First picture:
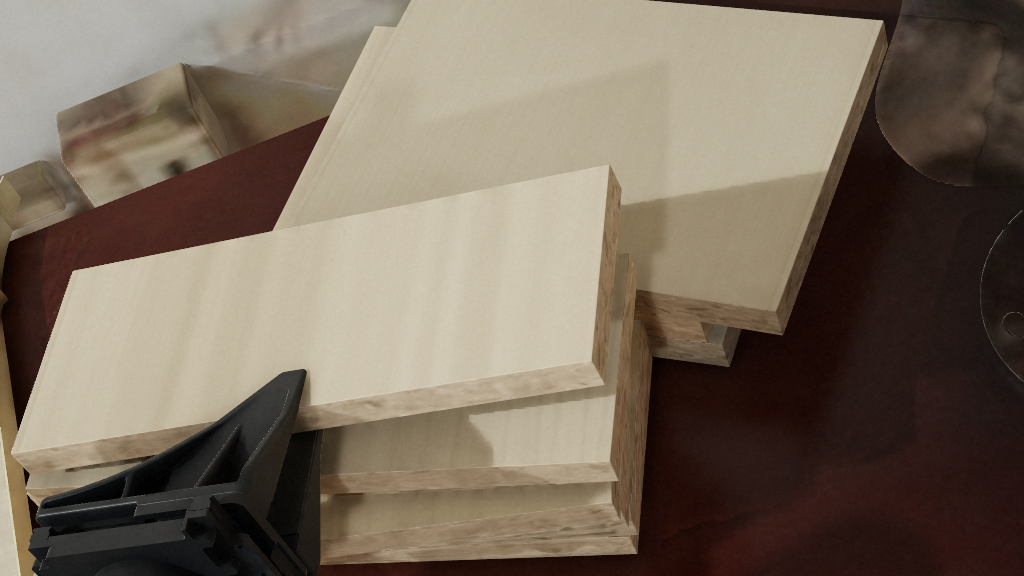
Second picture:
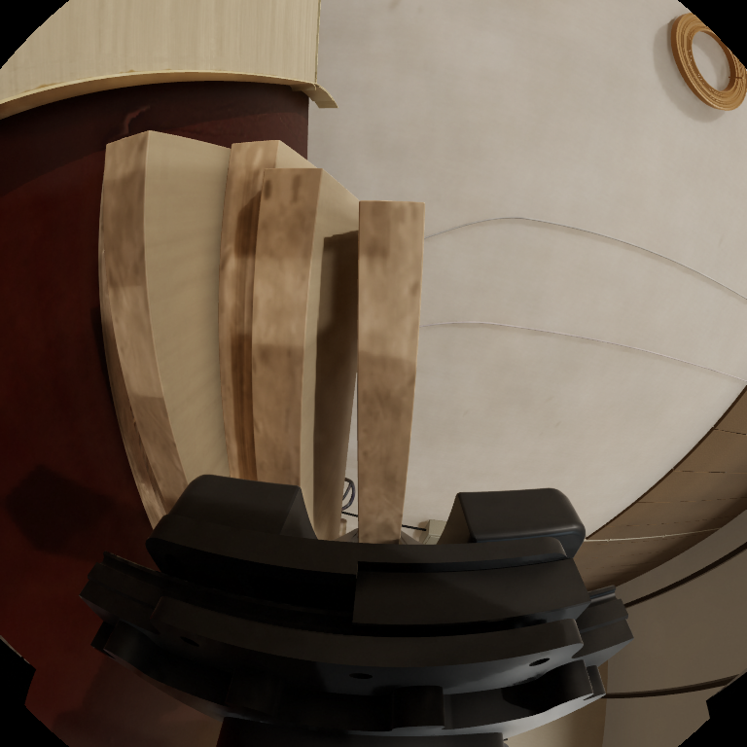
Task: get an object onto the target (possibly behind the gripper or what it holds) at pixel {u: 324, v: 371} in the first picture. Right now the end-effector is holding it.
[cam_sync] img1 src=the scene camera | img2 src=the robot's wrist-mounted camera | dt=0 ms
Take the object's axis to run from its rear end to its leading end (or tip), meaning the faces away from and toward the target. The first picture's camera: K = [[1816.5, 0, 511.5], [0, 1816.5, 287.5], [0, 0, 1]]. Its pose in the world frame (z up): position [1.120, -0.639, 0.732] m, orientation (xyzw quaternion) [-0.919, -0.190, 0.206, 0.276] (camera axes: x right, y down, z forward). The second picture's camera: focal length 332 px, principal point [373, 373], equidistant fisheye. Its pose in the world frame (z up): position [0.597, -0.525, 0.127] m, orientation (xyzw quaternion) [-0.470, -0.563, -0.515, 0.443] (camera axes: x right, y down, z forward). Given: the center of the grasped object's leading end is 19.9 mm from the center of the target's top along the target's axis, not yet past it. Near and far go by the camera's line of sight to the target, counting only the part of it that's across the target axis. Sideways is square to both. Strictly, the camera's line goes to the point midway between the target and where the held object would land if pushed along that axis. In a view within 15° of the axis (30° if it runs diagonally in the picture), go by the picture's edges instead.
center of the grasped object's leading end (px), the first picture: [321, 334]
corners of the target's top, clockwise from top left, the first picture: [83, 296], [630, 251], [610, 462], [23, 490]
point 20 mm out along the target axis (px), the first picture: [308, 347]
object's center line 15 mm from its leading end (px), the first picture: [307, 313]
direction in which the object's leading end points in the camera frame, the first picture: [0.36, 0.63, 0.69]
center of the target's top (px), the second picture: [331, 480]
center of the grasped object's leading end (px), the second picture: [367, 486]
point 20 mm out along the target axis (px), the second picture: [367, 487]
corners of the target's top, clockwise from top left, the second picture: [323, 166], [376, 214], [337, 554], [306, 660]
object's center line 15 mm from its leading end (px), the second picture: [394, 487]
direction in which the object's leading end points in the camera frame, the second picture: [-1.00, -0.04, 0.05]
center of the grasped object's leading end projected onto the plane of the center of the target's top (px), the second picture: [333, 479]
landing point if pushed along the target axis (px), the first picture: [337, 358]
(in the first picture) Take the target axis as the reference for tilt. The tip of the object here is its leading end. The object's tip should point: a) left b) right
a
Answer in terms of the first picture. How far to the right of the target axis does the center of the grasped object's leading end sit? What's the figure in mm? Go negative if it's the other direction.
8.3
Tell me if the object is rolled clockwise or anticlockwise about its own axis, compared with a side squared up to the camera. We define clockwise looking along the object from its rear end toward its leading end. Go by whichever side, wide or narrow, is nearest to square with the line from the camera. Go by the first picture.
clockwise
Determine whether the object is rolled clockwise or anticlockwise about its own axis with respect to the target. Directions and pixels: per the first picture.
anticlockwise
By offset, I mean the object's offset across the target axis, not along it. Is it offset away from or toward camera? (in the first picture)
Away
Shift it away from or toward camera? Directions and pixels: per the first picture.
Toward
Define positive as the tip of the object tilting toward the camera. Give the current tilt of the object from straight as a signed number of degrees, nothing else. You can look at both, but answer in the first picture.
7
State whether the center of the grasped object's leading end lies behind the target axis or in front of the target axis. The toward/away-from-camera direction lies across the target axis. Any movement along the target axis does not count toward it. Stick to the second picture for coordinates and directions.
behind
